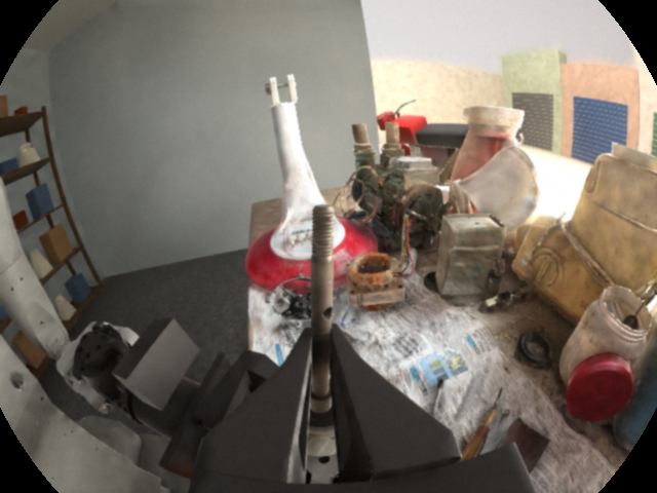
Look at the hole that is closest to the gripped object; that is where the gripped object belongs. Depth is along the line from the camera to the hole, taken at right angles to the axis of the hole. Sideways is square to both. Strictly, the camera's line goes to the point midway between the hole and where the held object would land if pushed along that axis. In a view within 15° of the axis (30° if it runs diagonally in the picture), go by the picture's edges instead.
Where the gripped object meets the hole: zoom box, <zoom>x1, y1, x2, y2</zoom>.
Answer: <zoom>270, 383, 380, 493</zoom>
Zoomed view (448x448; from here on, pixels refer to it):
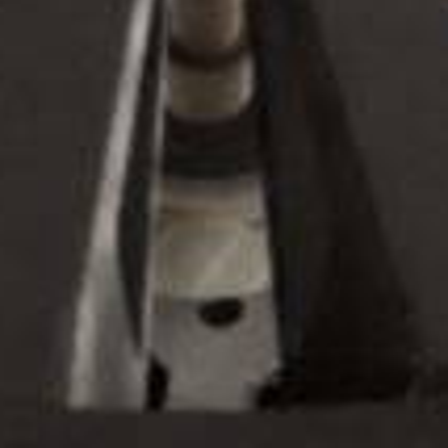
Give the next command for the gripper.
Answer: Tilt the gripped object's tail end 13° left and 5° towards the camera, pivoting on its bottom. Shift the gripped object 4.8 mm towards the camera. Then slide it straight in.
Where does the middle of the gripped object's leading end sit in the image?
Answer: (203, 285)
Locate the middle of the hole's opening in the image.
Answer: (220, 308)
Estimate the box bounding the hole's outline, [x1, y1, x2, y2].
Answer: [197, 288, 243, 327]
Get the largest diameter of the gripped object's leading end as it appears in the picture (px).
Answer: 45 px
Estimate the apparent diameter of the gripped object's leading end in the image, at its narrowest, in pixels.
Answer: 36 px
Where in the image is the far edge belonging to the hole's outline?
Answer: (208, 290)
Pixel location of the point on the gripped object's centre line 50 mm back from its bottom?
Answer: (204, 145)
